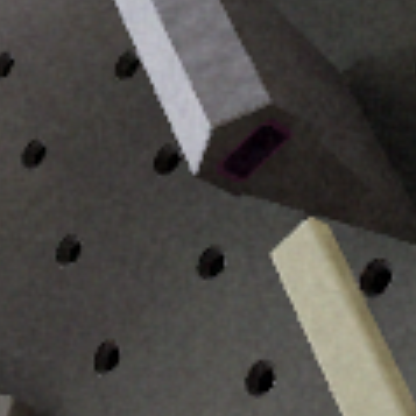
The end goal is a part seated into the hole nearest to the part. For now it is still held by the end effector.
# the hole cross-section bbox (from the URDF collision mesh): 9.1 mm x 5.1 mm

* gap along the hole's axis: 21.2 mm
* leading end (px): (298, 237)
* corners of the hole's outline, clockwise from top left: (218, 166), (265, 122), (289, 136), (243, 179)
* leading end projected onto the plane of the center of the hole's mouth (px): (244, 127)

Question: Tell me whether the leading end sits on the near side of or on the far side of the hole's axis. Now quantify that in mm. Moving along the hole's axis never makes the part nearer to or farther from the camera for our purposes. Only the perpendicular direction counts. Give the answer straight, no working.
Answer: 5.2 mm to the near side

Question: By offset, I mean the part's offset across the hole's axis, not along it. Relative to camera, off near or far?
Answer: Near
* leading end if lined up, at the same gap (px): (307, 261)
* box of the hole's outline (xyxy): [218, 122, 289, 179]
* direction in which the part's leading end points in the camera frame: [-0.35, -0.63, 0.69]

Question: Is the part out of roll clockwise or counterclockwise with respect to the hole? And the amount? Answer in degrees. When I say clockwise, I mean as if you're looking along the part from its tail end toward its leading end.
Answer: 1.5° counterclockwise
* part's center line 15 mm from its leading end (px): (338, 323)
